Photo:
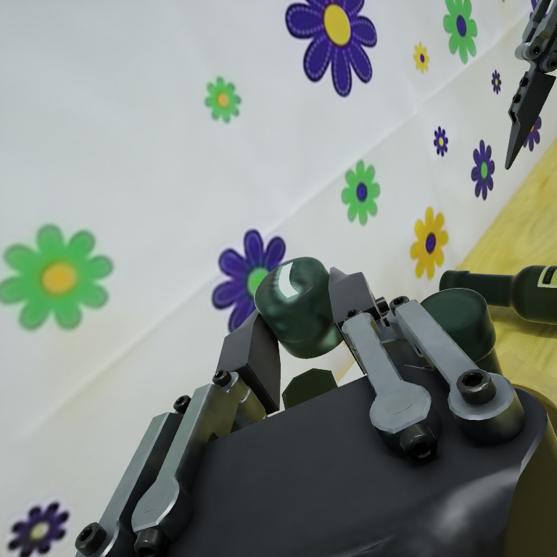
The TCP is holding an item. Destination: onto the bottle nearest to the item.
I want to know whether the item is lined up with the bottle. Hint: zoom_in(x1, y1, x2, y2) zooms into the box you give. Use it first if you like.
zoom_in(220, 220, 480, 480)
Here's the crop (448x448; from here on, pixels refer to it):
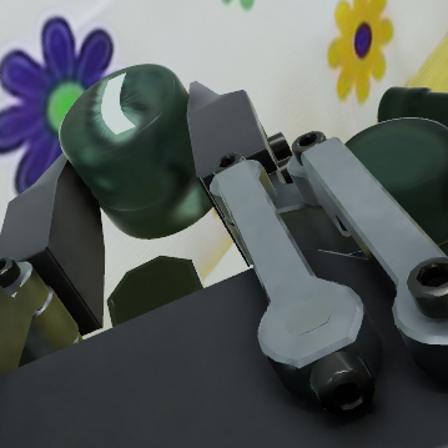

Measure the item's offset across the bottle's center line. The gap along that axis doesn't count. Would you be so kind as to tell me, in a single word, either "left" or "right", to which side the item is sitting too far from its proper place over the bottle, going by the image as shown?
right

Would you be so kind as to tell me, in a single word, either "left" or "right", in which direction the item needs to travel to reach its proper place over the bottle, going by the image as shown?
left

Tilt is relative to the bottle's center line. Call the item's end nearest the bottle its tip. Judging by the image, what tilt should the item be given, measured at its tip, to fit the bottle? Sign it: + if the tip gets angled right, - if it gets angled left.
-5°

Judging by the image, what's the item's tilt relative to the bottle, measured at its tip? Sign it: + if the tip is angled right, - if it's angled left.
5°

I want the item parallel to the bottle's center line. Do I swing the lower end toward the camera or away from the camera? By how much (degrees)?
toward, 5 degrees

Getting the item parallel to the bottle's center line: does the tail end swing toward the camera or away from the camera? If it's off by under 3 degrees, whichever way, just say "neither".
away
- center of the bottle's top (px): [152, 292]
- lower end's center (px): [171, 191]
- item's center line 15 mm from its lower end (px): [142, 148]
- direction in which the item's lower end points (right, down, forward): [0.48, 0.72, 0.50]
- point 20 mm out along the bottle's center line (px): [119, 235]
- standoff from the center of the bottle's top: 23 mm
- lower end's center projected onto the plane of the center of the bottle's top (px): [207, 260]
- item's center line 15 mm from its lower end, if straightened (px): [145, 142]
